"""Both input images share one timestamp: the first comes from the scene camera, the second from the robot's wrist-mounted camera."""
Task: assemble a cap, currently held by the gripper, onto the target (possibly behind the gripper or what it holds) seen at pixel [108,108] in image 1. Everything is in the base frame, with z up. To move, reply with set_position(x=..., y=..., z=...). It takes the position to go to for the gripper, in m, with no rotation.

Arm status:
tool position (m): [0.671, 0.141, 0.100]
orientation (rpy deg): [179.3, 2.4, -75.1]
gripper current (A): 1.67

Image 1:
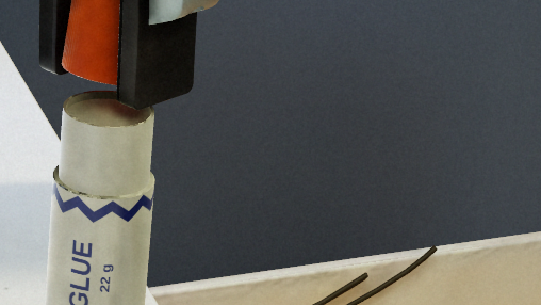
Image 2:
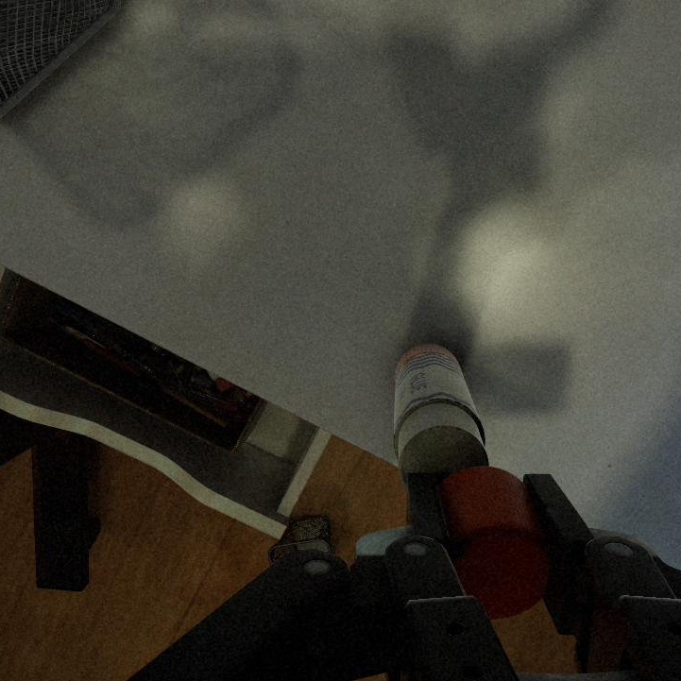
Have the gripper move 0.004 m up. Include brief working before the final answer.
Now at [0.671, 0.141, 0.100]
Move by [0.000, 0.000, 0.004]
x: 0.671 + 0.000 = 0.671
y: 0.141 + 0.000 = 0.141
z: 0.100 + 0.004 = 0.104
Answer: set_position(x=0.671, y=0.141, z=0.104)

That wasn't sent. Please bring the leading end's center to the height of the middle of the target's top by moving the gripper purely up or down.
set_position(x=0.671, y=0.141, z=0.095)
